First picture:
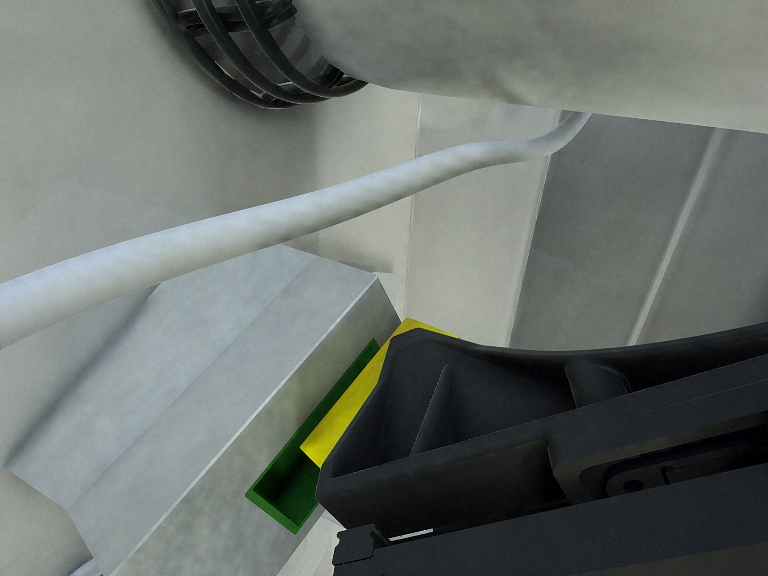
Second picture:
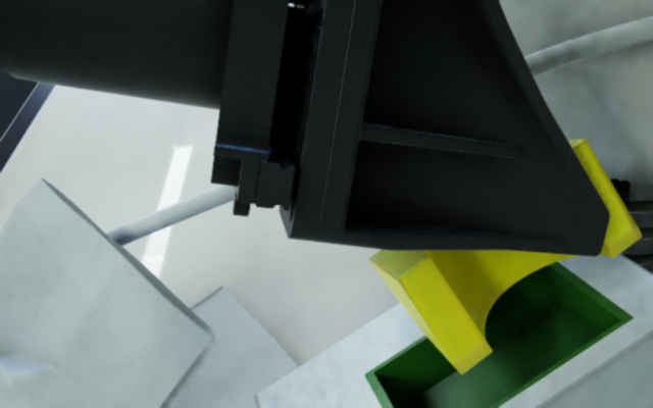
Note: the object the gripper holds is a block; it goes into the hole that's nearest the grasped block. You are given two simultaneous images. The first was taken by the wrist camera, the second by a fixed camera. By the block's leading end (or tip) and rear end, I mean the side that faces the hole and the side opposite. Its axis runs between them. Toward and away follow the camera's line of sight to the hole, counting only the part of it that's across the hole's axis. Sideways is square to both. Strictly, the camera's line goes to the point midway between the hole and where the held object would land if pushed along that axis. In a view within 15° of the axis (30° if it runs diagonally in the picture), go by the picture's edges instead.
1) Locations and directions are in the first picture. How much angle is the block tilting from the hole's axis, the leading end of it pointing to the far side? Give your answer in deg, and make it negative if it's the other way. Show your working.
Leading end at (377, 403)
10 mm back along its center line: (392, 411)
If it were straight, that would be at (396, 414)
The difference has a component of 4.1 px to the near side
At about 1.55 px/mm, that's 4.1 / 1.55 = 2.6 mm
Its rear end leans asin(2.6 / 10) = 15° that way, so its leading end points to the far side
So: 15

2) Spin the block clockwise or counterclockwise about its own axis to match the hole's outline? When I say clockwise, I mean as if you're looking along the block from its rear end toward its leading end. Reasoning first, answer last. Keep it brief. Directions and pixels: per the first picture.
Across its leading end, its midline runs from (323, 470) to (425, 342)
Matched to the hole, that would run from (321, 468) to (427, 344)
So it's rolled about 2° counterclockwise
So: Clockwise

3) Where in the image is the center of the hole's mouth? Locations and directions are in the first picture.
(335, 435)

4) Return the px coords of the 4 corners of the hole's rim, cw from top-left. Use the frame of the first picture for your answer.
(370, 345), (399, 393), (298, 526), (251, 489)

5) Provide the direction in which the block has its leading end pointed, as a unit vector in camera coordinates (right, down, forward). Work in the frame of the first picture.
[-0.56, -0.11, 0.82]

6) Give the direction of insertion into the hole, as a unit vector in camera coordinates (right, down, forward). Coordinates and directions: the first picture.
[-0.72, -0.25, 0.65]

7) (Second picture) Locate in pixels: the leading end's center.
(523, 288)

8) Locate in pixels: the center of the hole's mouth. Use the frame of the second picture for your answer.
(487, 348)

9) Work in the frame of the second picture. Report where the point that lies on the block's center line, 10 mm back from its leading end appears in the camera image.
(507, 262)

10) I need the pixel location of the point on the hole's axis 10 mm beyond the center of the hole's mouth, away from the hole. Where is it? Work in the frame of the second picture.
(476, 325)

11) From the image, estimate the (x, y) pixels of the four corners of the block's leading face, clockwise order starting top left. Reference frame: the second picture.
(421, 333), (574, 217), (643, 237), (462, 376)

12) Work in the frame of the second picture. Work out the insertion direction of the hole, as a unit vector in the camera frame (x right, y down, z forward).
[0.44, 0.76, 0.47]

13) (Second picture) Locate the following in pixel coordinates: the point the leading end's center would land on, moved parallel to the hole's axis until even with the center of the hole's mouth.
(532, 309)

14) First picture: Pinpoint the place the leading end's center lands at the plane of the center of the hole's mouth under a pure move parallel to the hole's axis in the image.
(361, 394)
